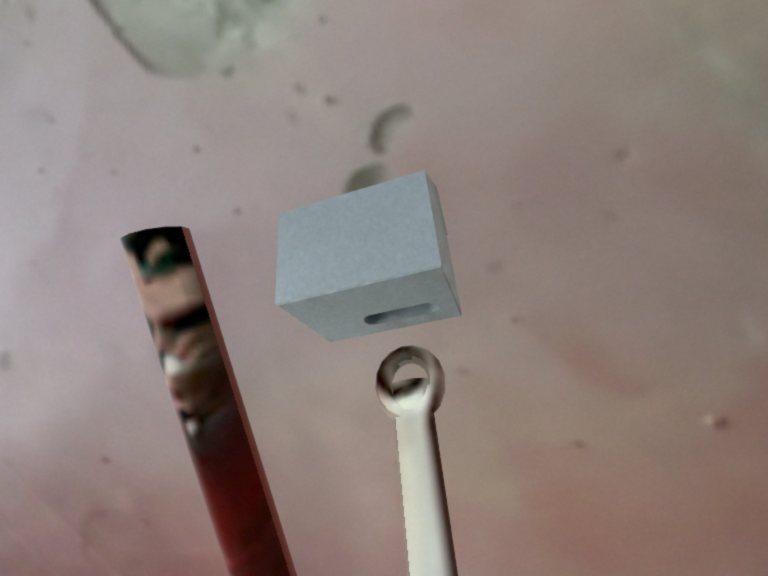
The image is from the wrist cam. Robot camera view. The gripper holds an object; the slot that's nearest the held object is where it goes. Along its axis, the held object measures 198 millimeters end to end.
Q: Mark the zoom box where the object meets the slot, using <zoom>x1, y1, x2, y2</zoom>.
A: <zoom>210, 156, 630, 576</zoom>
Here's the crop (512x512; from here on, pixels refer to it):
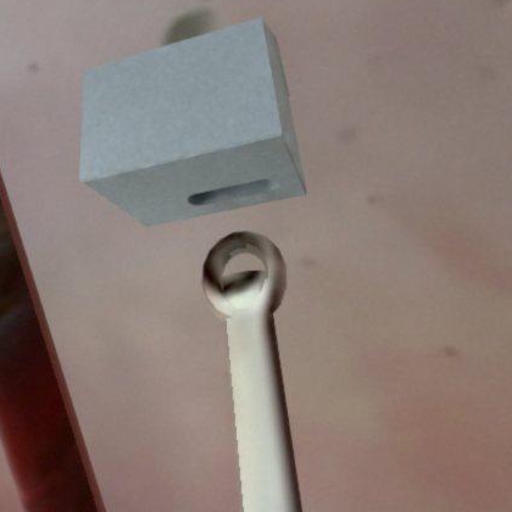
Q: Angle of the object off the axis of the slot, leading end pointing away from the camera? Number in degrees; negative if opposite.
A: 7.1
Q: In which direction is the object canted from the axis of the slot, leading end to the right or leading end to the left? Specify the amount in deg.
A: 0.0°
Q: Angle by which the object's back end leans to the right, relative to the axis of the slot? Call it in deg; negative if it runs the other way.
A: 0.0
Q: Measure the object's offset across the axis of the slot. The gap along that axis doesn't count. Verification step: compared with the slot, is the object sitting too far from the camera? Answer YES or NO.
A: YES
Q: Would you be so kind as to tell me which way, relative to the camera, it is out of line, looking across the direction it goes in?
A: Away from the camera
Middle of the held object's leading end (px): (236, 230)
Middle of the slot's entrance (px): (232, 192)
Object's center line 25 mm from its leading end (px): (245, 309)
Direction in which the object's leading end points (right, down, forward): [-0.07, -0.82, 0.57]
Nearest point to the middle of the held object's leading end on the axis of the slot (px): (235, 223)
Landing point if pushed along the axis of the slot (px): (233, 201)
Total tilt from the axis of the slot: 7.1°
